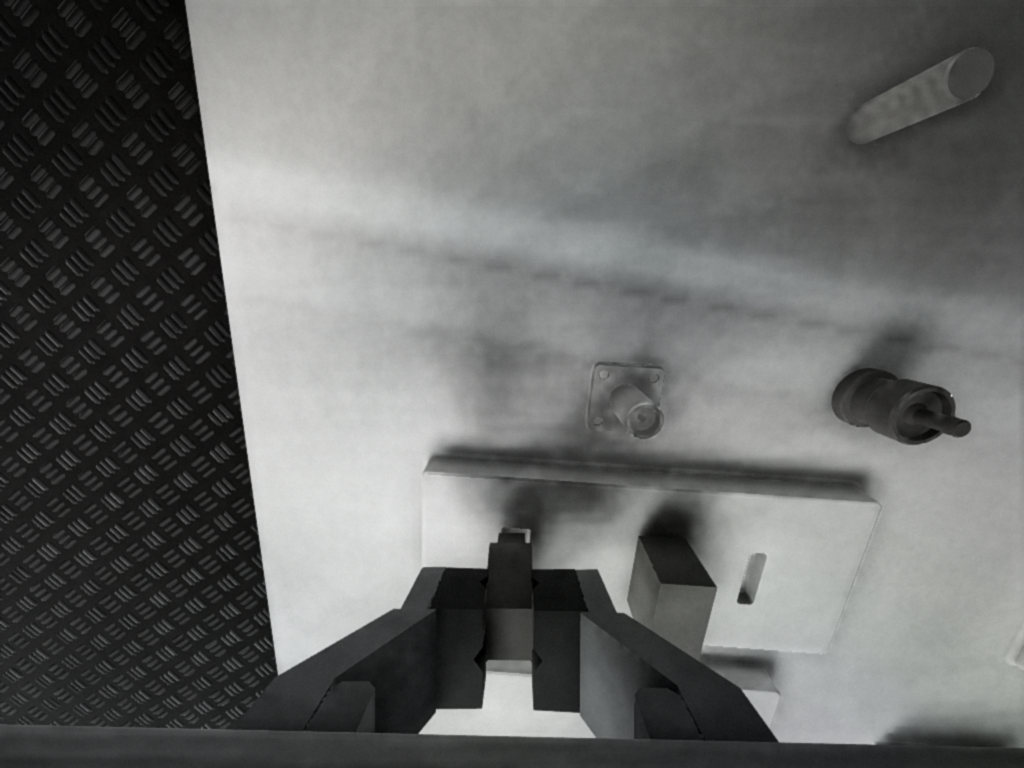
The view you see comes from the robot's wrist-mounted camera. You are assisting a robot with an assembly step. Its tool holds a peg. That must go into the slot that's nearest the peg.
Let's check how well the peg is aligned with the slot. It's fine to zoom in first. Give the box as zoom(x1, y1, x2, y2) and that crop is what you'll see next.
zoom(350, 470, 630, 750)
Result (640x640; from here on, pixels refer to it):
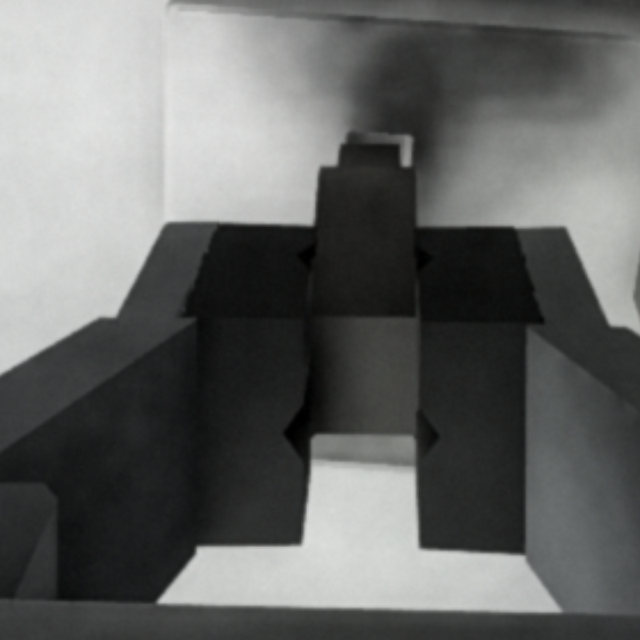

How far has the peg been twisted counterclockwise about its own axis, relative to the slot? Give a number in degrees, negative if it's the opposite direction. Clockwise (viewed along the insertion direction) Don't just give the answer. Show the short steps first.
Across its leading end, its midline runs from (340, 224) to (400, 225)
Matched to the slot, that would run from (340, 222) to (400, 227)
So it's rolled about 4° counterclockwise
Answer: 4

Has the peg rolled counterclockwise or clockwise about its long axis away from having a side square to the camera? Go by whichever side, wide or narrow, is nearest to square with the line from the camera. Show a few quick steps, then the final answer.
Across its leading end, its midline runs from (340, 224) to (400, 225)
Square to the camera, that would run from (340, 223) to (400, 227)
So it's rolled about 3° counterclockwise
Answer: counterclockwise

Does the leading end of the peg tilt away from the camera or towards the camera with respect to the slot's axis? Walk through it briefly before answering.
If it were straight, the peg would be seen about 42° from end-on
It's seen about 26° from end-on
Its rear end leans 42 - 26 = 16° towards the camera, so its leading end points away from the camera
Answer: away

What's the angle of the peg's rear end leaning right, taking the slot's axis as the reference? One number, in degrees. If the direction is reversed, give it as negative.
-1
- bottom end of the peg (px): (370, 225)
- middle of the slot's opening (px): (374, 205)
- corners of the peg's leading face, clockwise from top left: (340, 143), (399, 143), (400, 307), (340, 306)
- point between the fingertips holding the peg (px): (366, 288)
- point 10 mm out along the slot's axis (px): (372, 273)
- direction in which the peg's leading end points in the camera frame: [0.02, 0.02, 1.00]
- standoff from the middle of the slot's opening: 3.4 mm
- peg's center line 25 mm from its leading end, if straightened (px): (363, 446)
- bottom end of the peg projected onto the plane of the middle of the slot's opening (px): (370, 203)
